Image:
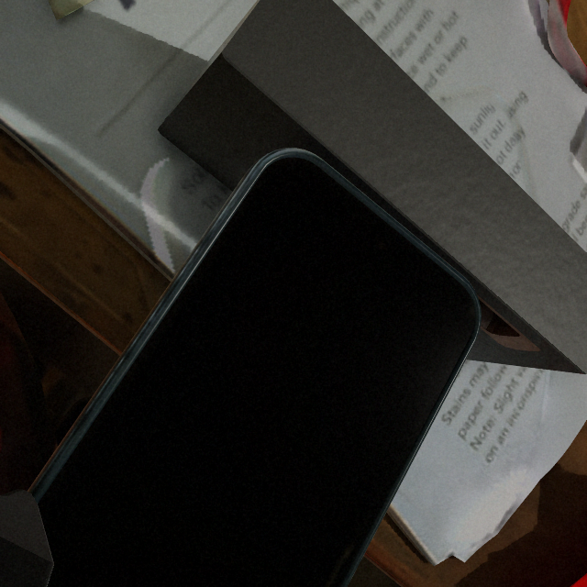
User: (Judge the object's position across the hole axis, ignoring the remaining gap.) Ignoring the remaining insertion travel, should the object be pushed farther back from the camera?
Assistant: Yes.

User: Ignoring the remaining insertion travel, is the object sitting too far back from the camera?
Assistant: No.

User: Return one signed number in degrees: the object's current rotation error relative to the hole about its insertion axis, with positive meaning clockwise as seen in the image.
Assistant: -3

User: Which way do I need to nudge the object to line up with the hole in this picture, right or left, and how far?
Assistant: Right, 14.3 mm

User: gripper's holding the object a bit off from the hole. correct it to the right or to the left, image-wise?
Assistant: to the right
